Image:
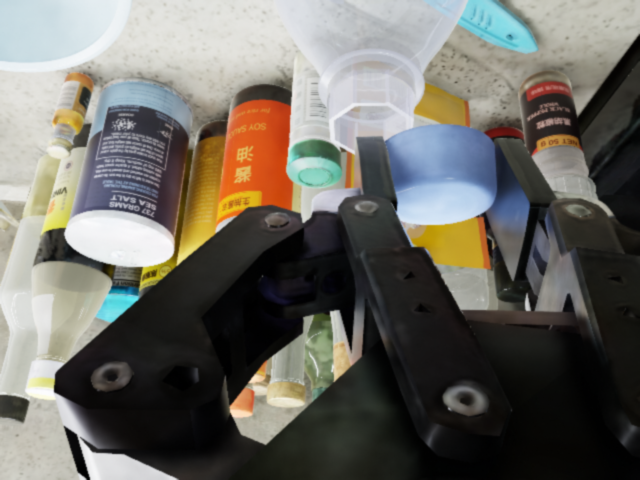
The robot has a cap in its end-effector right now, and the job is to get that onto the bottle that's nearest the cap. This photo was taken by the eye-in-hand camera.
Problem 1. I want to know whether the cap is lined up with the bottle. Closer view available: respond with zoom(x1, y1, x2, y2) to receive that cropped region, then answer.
zoom(300, 10, 640, 350)
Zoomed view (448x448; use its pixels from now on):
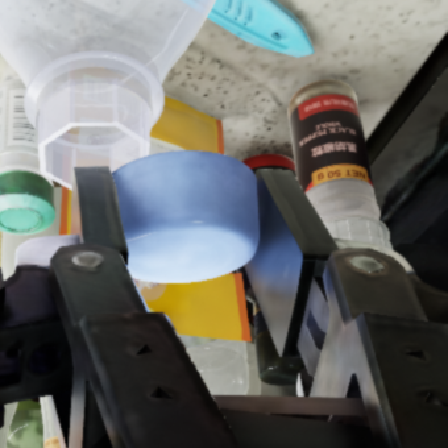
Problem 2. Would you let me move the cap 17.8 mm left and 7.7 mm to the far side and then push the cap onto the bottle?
Not yet. Tilt the cap's back end 7° to the near side, pivoting on its leading end. Then make that move, and slide it straight on.
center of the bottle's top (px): [93, 158]
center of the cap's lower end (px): [177, 190]
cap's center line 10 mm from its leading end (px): [179, 233]
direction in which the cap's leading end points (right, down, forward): [0.01, -0.93, 0.36]
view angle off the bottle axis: 52°
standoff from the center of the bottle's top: 15.5 mm
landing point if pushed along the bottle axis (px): [173, 131]
